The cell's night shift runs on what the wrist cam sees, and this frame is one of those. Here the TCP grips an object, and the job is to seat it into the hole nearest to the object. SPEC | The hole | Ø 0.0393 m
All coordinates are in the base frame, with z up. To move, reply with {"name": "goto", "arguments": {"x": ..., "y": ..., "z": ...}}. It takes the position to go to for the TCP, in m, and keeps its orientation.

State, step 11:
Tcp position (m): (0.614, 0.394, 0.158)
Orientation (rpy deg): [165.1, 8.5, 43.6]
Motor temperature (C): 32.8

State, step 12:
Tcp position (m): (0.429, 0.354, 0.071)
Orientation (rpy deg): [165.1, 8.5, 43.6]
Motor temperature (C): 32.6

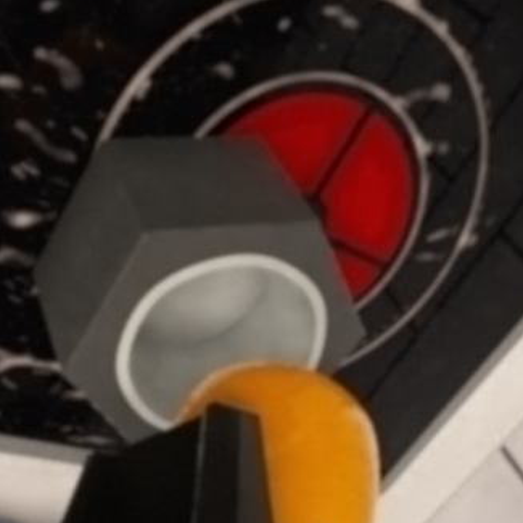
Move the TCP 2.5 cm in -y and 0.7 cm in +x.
{"name": "goto", "arguments": {"x": 0.436, "y": 0.329, "z": 0.071}}
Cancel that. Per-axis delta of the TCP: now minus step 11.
(-0.185, -0.040, -0.087)
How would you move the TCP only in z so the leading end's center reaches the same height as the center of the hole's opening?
{"name": "goto", "arguments": {"x": 0.429, "y": 0.354, "z": 0.049}}
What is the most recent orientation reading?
[165.1, 8.5, 43.6]
